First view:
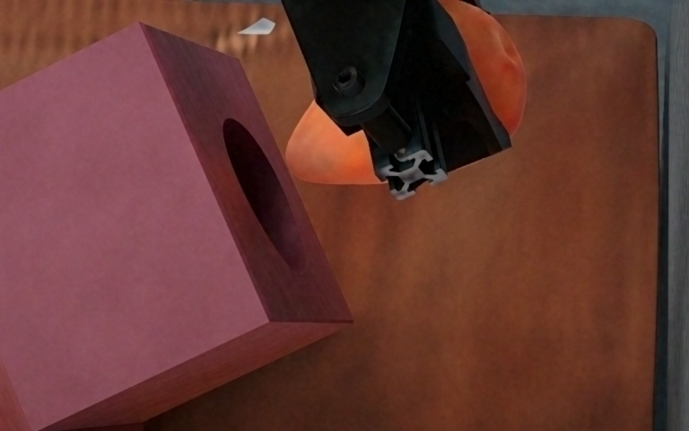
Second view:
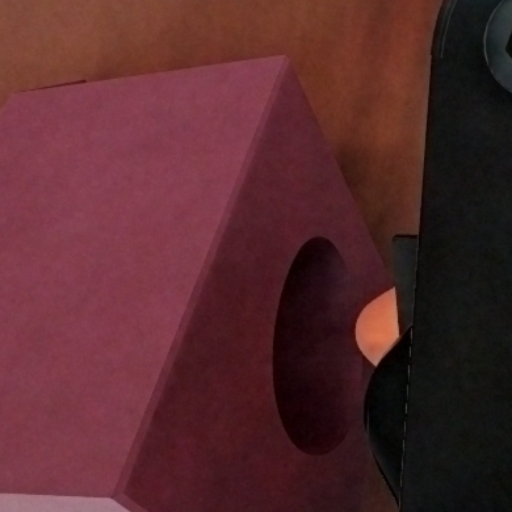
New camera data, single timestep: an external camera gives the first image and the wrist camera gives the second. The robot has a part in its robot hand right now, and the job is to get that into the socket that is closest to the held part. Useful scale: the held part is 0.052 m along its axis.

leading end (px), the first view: [290, 166]
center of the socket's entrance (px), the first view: [264, 193]
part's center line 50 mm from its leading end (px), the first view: [498, 54]
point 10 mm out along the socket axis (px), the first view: [308, 173]
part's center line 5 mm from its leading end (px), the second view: [388, 331]
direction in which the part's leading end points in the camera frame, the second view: [-0.93, -0.03, 0.38]

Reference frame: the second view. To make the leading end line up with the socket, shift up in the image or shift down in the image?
down

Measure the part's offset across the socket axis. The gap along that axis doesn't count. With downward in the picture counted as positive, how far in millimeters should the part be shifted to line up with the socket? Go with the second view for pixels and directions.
+2.9 mm

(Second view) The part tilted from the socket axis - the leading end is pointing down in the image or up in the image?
up

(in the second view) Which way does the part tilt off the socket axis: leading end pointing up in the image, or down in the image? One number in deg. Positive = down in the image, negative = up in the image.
-5
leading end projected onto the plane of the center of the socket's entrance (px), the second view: [319, 330]
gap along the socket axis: 6.8 mm
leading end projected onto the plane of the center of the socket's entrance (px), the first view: [261, 180]

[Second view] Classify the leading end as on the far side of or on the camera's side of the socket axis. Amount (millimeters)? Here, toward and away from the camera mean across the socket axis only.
camera's side, 1.7 mm

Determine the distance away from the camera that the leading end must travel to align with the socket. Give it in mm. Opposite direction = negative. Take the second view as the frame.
1.7

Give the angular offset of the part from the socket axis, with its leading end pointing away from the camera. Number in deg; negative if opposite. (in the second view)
5
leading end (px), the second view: [359, 329]
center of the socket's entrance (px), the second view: [323, 348]
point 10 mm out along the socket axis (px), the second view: [382, 347]
